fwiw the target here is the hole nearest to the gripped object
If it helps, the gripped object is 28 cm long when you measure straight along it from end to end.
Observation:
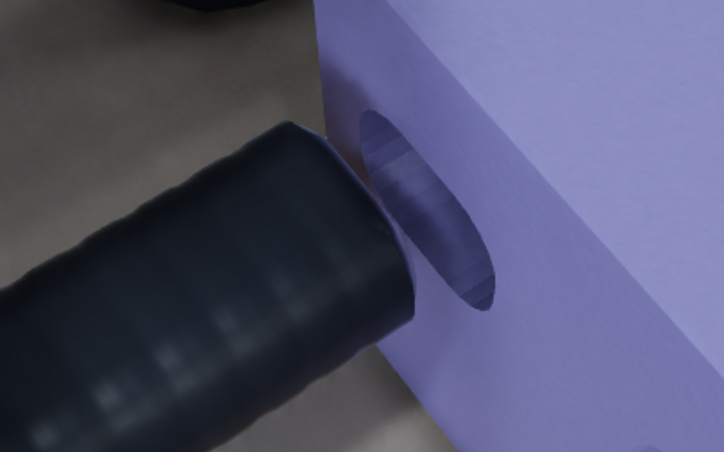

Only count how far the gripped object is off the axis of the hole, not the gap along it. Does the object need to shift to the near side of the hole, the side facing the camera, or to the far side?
far
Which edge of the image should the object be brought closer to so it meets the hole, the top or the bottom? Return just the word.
bottom
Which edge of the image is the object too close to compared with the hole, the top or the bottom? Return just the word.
top
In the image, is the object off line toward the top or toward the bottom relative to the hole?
Toward the top
